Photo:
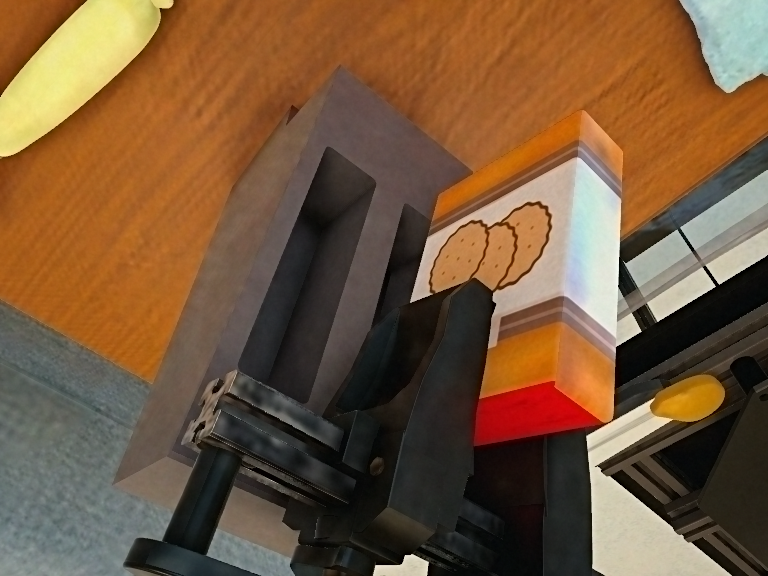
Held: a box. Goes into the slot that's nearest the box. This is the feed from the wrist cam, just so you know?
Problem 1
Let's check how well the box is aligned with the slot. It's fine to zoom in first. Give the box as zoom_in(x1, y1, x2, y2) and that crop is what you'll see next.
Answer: zoom_in(270, 70, 740, 540)
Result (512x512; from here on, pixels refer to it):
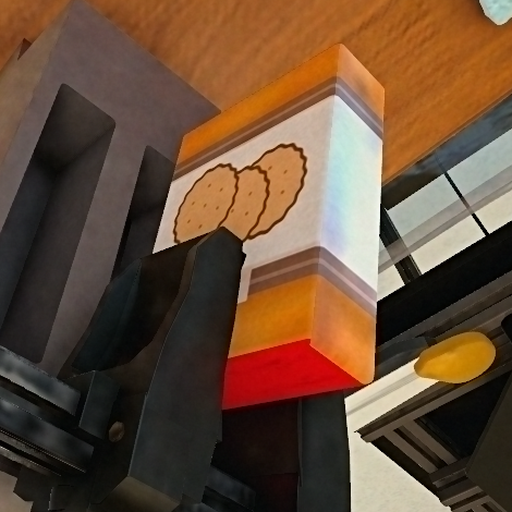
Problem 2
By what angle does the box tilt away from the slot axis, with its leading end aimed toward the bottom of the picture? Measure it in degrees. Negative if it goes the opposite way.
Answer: -4
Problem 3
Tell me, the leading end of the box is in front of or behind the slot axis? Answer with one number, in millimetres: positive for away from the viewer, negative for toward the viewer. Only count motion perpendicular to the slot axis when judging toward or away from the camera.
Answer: 2
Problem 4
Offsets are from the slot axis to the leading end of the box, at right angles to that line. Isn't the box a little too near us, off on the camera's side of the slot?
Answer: No
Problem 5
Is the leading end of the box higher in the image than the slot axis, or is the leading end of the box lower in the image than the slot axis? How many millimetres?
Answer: lower, 3 mm
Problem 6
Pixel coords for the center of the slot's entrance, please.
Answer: (146, 267)
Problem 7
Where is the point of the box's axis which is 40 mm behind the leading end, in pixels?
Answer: (320, 204)
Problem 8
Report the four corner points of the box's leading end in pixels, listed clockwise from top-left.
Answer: (182, 133), (226, 170), (173, 421), (113, 387)
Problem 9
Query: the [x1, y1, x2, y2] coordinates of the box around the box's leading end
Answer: [113, 133, 226, 421]
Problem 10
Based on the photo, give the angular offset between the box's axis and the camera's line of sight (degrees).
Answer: 48°
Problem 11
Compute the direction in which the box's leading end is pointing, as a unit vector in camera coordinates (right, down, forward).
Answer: [-0.63, 0.31, 0.71]
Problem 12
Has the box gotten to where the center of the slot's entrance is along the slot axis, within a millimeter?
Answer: no
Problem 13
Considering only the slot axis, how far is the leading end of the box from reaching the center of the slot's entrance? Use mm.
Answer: 8 mm
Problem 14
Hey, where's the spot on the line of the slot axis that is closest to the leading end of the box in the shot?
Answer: (168, 255)
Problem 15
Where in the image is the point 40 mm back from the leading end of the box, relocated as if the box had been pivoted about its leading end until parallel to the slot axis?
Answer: (314, 189)
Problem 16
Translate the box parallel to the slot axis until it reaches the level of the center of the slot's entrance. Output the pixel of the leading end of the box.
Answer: (156, 274)
